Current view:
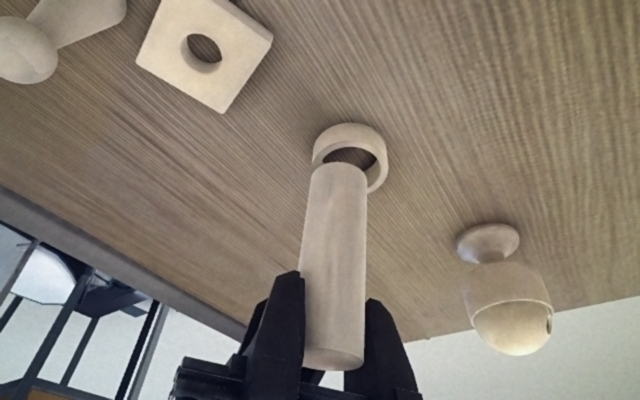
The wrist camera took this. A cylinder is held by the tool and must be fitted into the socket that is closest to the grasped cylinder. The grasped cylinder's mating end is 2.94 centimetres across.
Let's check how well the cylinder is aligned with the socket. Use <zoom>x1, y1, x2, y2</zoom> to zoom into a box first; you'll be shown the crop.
<zoom>130, 60, 470, 400</zoom>
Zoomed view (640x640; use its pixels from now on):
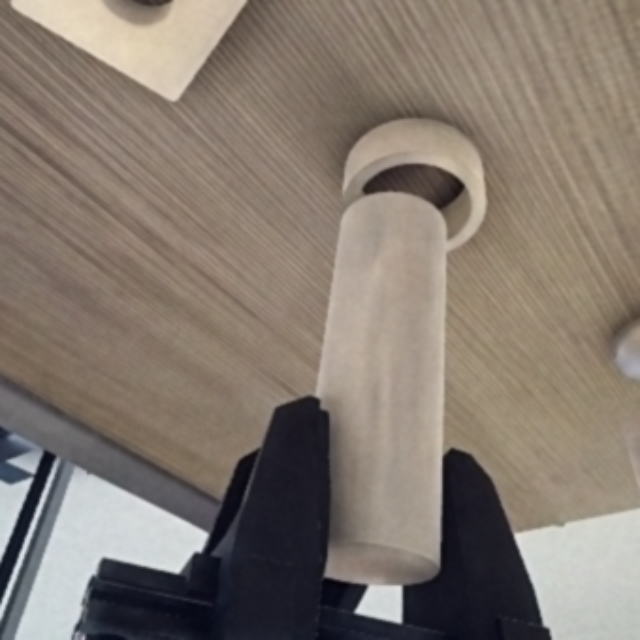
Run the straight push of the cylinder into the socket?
Not yet. Tilt the cylinder's tail end 3.1° to the right and 4.9° toward the viewer, pivoting on its leading end. Move the cylinder 6 mm to the right. Then slide it straight in.
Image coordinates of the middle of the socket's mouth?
(413, 209)
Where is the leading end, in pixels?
(393, 226)
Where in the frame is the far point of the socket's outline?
(413, 250)
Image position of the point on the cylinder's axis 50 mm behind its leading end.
(380, 386)
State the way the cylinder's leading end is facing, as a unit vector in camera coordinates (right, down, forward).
[0.09, -0.78, 0.61]
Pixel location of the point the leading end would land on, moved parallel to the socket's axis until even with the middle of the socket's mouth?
(393, 210)
